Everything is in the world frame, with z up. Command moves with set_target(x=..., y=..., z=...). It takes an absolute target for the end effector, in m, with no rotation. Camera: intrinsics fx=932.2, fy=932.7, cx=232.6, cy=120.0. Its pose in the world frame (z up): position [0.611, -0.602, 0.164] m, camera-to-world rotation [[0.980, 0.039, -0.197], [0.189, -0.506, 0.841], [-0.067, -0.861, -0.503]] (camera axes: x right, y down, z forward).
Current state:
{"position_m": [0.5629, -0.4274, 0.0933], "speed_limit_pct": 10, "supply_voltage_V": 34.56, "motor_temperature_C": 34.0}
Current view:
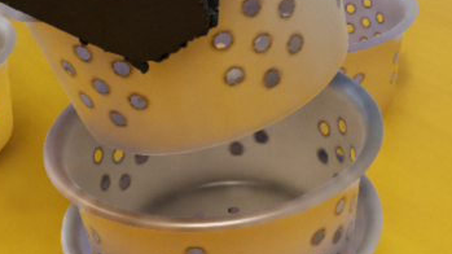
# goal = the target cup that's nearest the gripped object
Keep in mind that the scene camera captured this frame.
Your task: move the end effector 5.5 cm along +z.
set_target(x=0.5629, y=-0.4274, z=0.1483)

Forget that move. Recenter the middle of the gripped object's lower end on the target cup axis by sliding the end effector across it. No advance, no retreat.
set_target(x=0.5618, y=-0.4314, z=0.0933)

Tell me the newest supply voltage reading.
34.56 V
